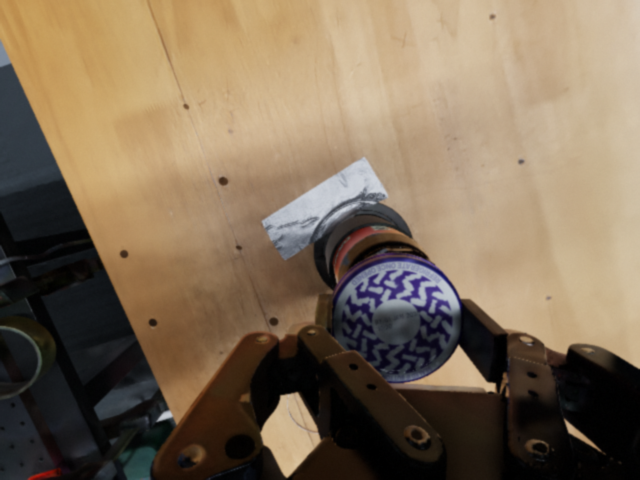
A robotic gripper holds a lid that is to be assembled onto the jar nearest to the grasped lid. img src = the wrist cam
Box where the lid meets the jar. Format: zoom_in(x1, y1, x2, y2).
zoom_in(270, 180, 500, 410)
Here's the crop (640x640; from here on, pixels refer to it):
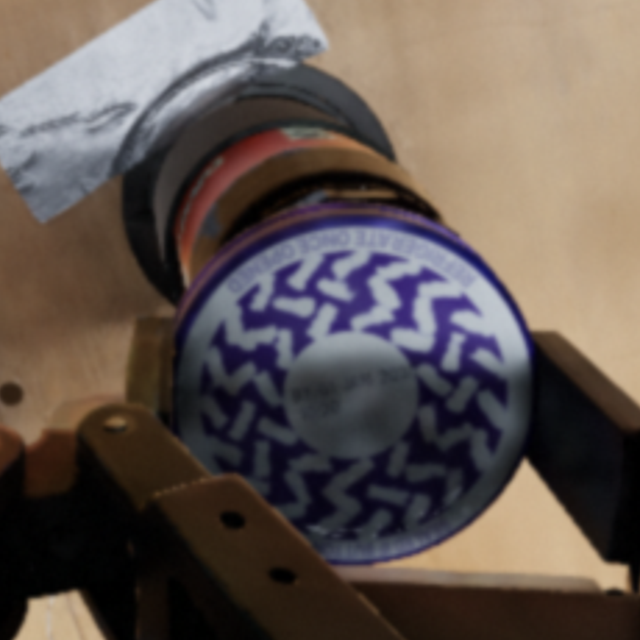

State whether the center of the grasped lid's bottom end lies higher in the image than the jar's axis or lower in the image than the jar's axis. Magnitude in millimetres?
higher, 2 mm

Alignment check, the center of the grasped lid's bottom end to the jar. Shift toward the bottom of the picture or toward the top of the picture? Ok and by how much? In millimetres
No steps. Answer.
down, 2 mm

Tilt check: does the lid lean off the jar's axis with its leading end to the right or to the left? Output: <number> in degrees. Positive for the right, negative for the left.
+4

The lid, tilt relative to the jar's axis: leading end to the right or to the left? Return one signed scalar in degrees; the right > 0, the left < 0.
+4

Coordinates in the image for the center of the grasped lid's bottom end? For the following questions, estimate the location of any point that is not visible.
[341, 377]

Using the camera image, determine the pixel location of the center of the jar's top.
[355, 324]

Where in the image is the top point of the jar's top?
[361, 193]

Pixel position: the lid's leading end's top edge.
[349, 200]

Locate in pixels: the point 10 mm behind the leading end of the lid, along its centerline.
[352, 400]

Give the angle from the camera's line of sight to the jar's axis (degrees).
25°

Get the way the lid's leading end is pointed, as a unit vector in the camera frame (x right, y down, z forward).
[0.05, -0.16, 0.99]

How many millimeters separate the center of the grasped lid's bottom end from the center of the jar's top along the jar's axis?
34 mm

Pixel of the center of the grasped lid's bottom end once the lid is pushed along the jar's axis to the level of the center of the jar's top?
[305, 315]
